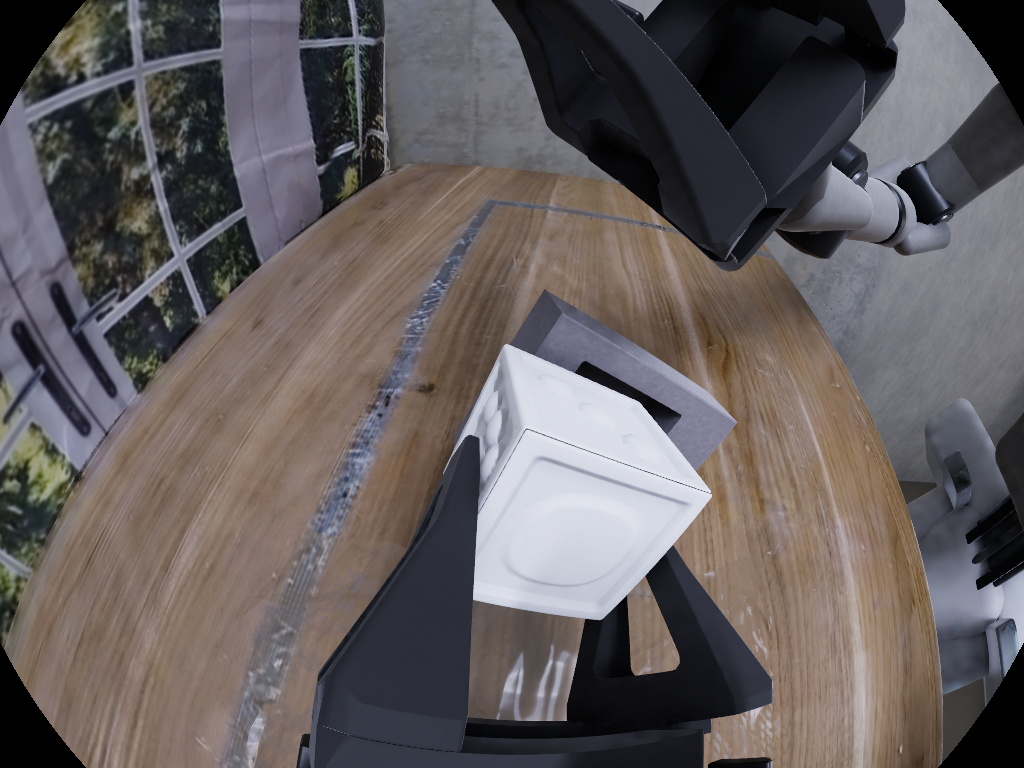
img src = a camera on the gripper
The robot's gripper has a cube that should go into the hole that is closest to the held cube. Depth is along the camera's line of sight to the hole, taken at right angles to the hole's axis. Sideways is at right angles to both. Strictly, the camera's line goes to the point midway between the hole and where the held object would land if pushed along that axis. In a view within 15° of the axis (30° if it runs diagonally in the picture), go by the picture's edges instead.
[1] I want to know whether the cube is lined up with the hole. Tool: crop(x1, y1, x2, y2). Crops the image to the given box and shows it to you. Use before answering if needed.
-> crop(340, 240, 810, 710)
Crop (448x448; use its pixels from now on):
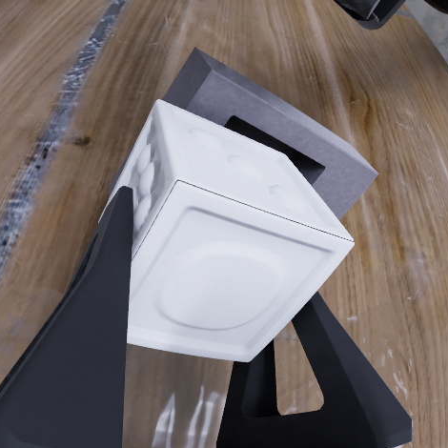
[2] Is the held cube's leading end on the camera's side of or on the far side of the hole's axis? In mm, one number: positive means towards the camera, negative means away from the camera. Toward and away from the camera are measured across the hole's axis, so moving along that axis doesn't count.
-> 20
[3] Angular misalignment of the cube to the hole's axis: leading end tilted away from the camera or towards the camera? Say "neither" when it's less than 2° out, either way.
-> Away
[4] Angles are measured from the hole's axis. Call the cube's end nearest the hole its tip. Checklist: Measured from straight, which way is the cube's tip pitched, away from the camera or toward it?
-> The tip is pitched 6° away from the camera.
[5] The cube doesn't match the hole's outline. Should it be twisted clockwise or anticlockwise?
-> clockwise
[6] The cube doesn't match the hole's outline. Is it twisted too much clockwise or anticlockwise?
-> anticlockwise
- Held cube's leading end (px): (191, 189)
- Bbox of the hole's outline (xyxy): [157, 114, 326, 252]
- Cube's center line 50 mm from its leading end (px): (220, 288)
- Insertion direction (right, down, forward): [-0.13, -0.48, 0.87]
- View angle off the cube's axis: 33°
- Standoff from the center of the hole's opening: 9 mm
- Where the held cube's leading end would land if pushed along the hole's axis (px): (187, 175)
